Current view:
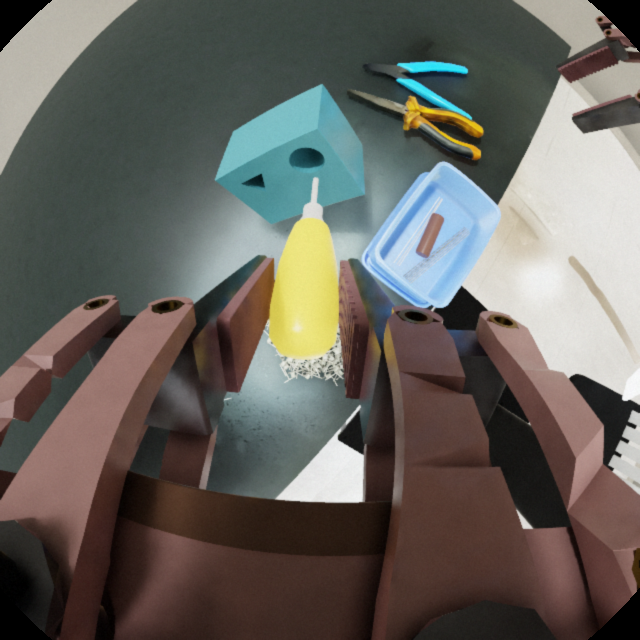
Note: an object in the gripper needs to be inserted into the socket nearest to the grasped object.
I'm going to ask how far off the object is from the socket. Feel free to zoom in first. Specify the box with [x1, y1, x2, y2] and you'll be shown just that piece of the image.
[210, 120, 400, 310]
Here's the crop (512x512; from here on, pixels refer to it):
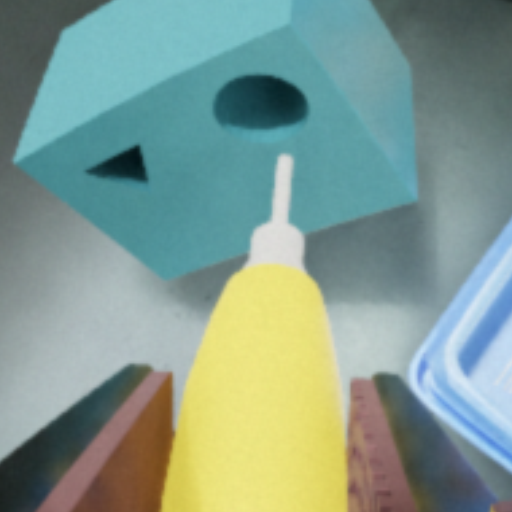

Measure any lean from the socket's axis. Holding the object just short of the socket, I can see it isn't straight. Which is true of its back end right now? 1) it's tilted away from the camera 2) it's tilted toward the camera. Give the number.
2

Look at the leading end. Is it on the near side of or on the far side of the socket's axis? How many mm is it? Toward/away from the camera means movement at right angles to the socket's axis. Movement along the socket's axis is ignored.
2.7 mm to the near side

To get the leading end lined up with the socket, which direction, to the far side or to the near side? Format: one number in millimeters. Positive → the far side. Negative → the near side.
2.7
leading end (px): (285, 160)
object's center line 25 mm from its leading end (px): (277, 244)
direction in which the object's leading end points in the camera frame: [0.04, -0.91, 0.42]
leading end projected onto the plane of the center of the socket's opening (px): (290, 103)
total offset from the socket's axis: 6.6 mm
